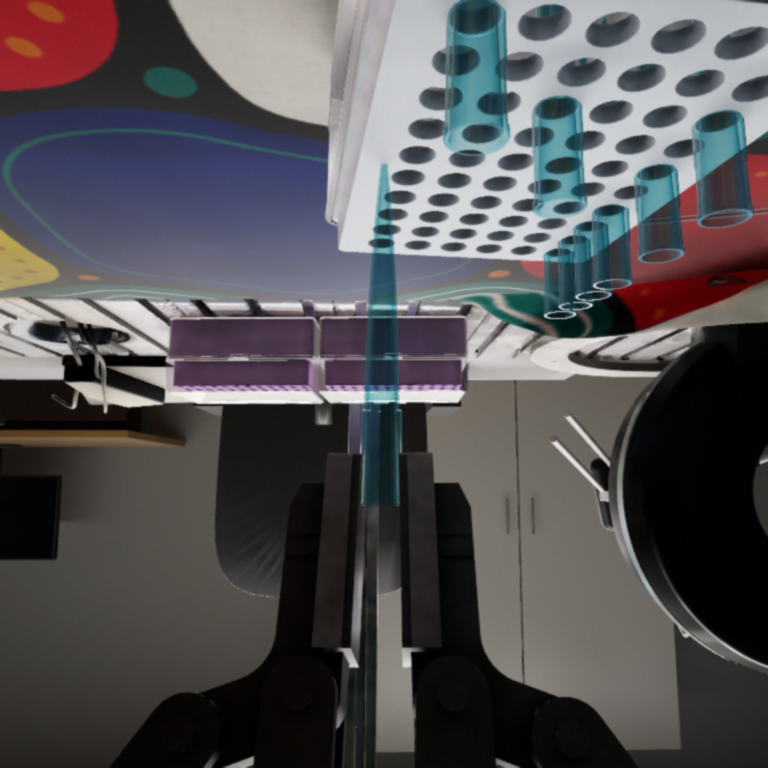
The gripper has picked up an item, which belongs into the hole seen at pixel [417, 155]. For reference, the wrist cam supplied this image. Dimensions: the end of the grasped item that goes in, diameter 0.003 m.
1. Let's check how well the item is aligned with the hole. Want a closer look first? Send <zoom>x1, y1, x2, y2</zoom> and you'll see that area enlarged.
<zoom>300, 120, 480, 300</zoom>
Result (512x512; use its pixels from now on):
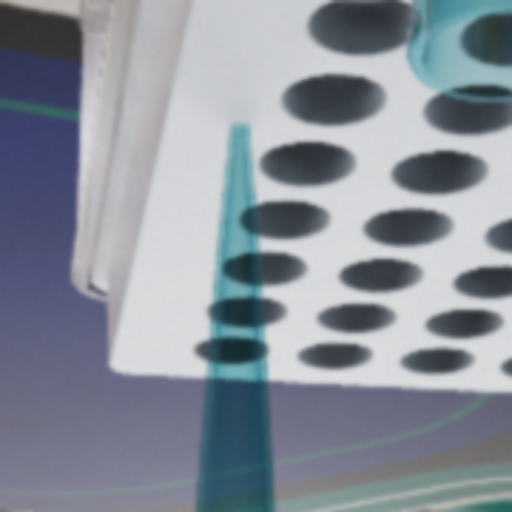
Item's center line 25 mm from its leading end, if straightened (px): (239, 452)
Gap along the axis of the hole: 0.2 mm
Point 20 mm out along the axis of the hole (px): (336, 366)
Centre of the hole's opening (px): (334, 101)

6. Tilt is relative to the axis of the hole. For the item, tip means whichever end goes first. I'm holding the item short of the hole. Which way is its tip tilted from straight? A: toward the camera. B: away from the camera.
A

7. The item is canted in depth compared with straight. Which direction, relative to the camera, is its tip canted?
Toward the camera
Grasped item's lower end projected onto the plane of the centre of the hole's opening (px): (239, 123)
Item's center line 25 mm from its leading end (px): (236, 455)
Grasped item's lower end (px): (239, 126)
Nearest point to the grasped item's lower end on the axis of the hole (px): (334, 104)
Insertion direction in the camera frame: [0.00, -0.99, 0.14]
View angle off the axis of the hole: 63°

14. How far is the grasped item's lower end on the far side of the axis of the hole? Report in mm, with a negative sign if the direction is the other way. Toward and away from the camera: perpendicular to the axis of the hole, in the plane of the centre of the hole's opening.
+3.3

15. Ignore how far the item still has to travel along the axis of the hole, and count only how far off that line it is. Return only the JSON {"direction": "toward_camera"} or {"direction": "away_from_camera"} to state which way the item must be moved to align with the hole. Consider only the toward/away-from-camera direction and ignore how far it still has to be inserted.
{"direction": "toward_camera"}

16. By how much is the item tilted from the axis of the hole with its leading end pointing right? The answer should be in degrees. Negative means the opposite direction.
+1
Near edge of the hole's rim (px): (335, 75)
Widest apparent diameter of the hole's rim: 104 px
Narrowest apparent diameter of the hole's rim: 50 px
